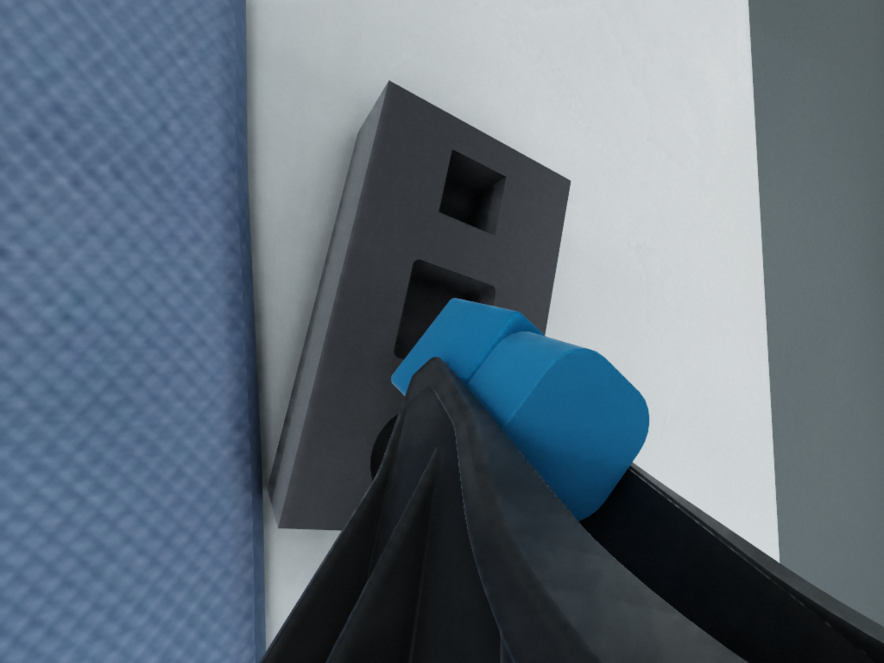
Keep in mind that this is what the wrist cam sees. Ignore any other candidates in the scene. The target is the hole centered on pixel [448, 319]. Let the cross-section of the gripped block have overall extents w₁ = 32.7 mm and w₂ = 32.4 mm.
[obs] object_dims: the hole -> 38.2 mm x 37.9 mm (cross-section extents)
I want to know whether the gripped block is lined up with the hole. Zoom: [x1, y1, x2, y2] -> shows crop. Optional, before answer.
[270, 133, 800, 663]
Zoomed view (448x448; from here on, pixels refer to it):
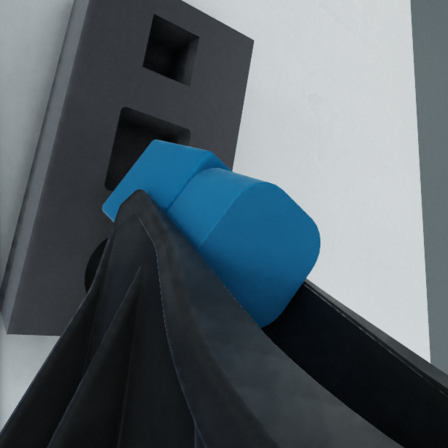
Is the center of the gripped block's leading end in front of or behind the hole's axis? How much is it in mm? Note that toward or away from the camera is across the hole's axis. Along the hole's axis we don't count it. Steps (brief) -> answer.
Leading end at [159, 198], hole at [150, 157]
Gap along the axis ≈ 27.6 mm
Pushed straight in, it lands at [128, 195]
Its miss has a component of 22.9 px toward the viewer
Scale that way ≈ 1.99 px/mm
Offset = 22.9 / 1.99 = 11.5 mm
Answer: in front, 11.5 mm
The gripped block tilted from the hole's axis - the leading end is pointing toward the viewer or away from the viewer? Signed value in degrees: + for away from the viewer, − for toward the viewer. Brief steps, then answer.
Leading end at [159, 198]
50 mm back along its center line: [239, 244]
If it were straight, that would be at [260, 206]
The difference has a component of 19.7 px toward the viewer
At about 3.12 px/mm, that's 19.7 / 3.12 = 6.3 mm
Its rear end leans asin(6.3 / 50) = 7° that way, so its leading end points away from the viewer
Answer: +7
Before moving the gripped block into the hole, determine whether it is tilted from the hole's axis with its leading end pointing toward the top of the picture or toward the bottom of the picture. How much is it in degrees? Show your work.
Leading end at [159, 198]
50 mm back along its center line: [239, 244]
If it were straight, that would be at [260, 206]
The difference has a component of 36.2 px toward the bottom of the picture
At about 4.15 px/mm, that's 36.2 / 4.15 = 8.7 mm
Its rear end leans asin(8.7 / 50) = 10° that way, so its leading end points toward the top of the picture
Answer: up, 10°
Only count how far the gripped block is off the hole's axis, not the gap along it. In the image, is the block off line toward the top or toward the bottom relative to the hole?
Toward the bottom
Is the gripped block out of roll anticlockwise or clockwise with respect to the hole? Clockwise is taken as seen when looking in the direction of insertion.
clockwise
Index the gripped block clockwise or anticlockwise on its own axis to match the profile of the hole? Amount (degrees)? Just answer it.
anticlockwise, 23°
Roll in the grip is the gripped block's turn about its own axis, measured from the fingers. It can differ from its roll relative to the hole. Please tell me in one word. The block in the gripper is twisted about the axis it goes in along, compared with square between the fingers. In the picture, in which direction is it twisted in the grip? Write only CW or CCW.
CW
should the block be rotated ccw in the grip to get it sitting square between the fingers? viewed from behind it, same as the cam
yes
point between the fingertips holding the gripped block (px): [177, 213]
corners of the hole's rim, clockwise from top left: [121, 105], [191, 130], [177, 206], [103, 189]
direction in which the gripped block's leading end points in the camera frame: [-0.34, -0.14, 0.93]
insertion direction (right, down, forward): [-0.46, 0.04, 0.89]
